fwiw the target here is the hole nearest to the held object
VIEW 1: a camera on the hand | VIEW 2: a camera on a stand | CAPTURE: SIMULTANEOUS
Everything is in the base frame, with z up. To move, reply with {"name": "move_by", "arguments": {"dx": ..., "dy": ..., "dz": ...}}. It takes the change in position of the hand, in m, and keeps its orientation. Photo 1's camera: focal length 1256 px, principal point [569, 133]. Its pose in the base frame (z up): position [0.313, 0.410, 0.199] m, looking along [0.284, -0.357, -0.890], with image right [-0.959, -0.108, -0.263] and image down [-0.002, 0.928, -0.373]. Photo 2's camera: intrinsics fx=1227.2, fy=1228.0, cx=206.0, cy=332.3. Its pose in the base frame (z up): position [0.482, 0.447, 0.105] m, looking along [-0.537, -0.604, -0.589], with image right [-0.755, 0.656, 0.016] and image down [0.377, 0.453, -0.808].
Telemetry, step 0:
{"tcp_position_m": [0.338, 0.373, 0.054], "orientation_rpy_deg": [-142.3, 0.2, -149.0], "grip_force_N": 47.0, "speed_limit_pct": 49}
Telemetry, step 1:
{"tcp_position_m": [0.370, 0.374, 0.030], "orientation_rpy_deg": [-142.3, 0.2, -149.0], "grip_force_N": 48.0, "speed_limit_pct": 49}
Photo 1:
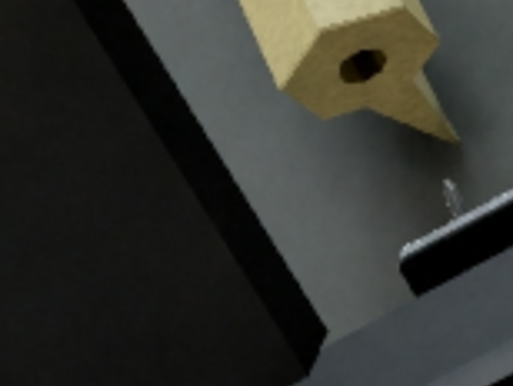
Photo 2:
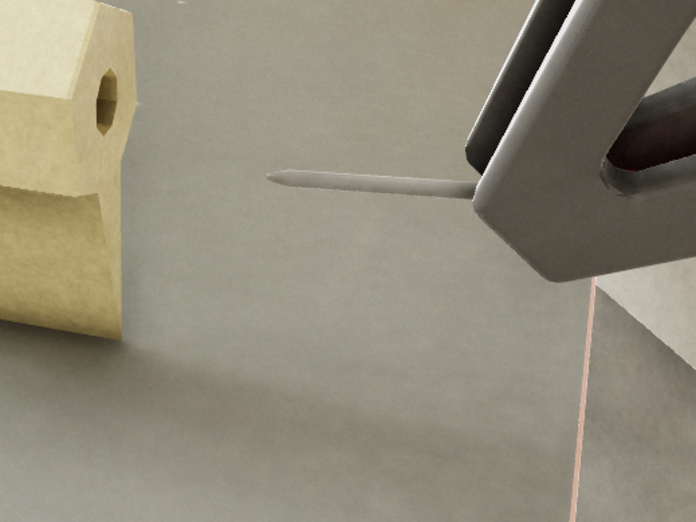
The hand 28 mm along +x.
{"name": "move_by", "arguments": {"dx": 0.028, "dy": 0.000, "dz": 0.000}}

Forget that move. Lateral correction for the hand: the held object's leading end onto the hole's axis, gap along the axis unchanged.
{"name": "move_by", "arguments": {"dx": 0.002, "dy": 0.001, "dz": 0.008}}

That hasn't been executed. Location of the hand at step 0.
[0.338, 0.373, 0.054]

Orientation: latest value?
[-142.3, 0.2, -149.0]
